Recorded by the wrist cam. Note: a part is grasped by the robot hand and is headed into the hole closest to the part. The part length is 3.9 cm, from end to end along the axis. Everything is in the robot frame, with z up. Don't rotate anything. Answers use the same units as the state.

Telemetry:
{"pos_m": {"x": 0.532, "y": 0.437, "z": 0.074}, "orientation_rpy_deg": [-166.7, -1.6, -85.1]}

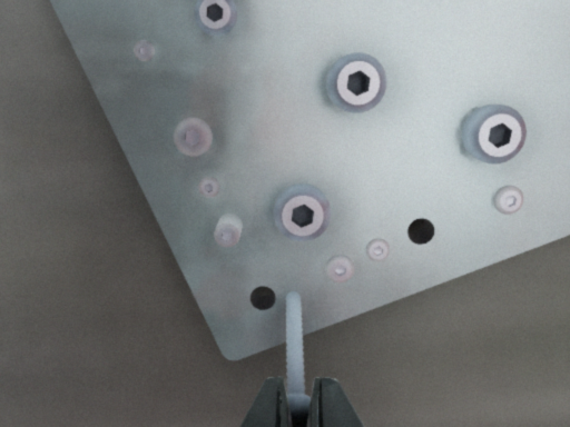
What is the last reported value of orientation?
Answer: [-166.7, -1.6, -85.1]

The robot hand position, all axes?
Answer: {"x": 0.532, "y": 0.437, "z": 0.074}

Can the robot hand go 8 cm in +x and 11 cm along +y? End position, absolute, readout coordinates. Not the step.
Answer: {"x": 0.612, "y": 0.547, "z": 0.074}
